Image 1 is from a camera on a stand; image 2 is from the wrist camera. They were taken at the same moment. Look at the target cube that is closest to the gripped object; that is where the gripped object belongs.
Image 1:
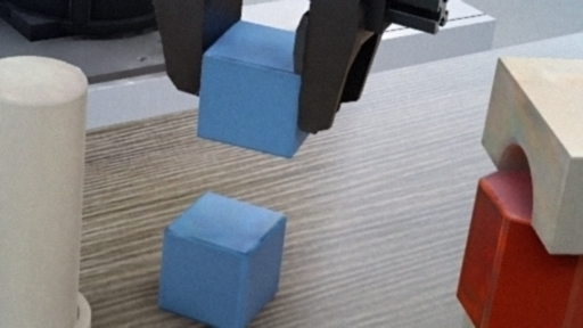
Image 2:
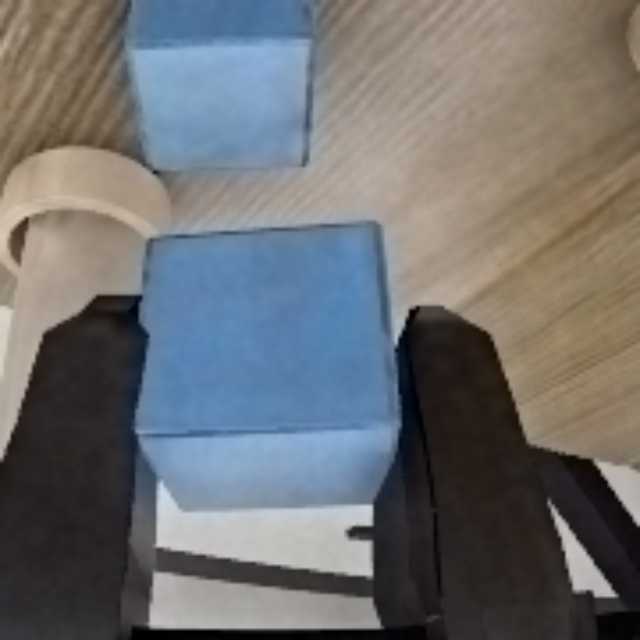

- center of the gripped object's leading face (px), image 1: [259, 128]
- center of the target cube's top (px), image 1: [226, 221]
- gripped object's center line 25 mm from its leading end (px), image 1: [267, 51]
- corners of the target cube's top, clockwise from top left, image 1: [161, 229], [206, 189], [289, 214], [248, 257]
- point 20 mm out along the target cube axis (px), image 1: [232, 164]
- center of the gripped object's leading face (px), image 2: [272, 289]
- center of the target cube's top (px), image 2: [224, 111]
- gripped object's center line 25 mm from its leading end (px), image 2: [274, 462]
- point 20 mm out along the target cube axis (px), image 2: [221, 209]
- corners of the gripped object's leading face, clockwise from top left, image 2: [142, 233], [382, 217], [378, 335], [185, 345]
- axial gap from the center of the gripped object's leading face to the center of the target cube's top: 0.034 m
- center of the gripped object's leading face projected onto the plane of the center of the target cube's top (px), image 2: [270, 109]
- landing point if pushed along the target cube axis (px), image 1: [248, 228]

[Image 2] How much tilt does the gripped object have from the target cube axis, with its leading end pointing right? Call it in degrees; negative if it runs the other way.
-0.2

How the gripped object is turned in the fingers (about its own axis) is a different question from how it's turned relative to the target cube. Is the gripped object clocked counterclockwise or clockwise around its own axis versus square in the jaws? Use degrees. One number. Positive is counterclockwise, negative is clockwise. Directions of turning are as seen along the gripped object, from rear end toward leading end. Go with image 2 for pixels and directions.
7.0

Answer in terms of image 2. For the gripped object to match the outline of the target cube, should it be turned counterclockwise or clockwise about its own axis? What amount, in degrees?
clockwise, 5.2 degrees
